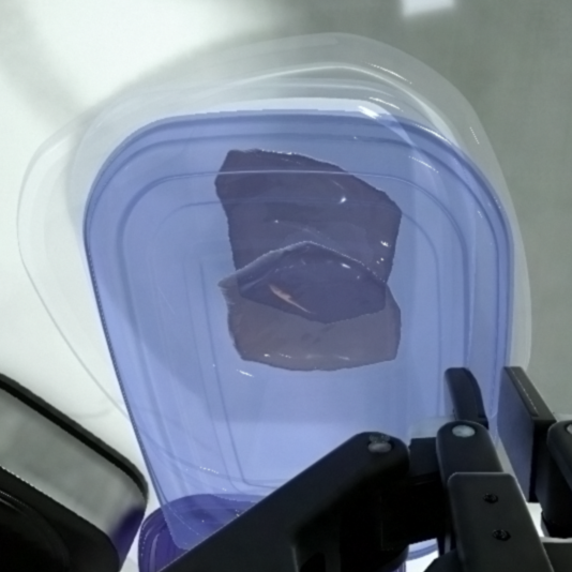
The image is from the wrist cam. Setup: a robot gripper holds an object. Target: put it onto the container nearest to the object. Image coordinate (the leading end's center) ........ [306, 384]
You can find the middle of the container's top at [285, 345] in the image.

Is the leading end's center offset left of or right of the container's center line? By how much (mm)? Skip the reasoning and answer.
Right, 8.9 mm

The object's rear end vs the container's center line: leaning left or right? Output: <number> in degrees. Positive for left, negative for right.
4

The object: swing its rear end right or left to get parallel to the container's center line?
Right

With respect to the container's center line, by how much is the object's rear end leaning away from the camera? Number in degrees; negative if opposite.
-1

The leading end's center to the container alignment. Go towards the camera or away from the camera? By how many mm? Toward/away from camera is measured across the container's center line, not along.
Towards, 7.1 mm

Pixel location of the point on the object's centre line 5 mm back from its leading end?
[303, 394]

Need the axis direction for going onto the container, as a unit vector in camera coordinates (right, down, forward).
[0.03, -0.54, 0.84]

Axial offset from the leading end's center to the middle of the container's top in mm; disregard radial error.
8.4 mm

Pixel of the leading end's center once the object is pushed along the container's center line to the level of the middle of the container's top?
[309, 368]
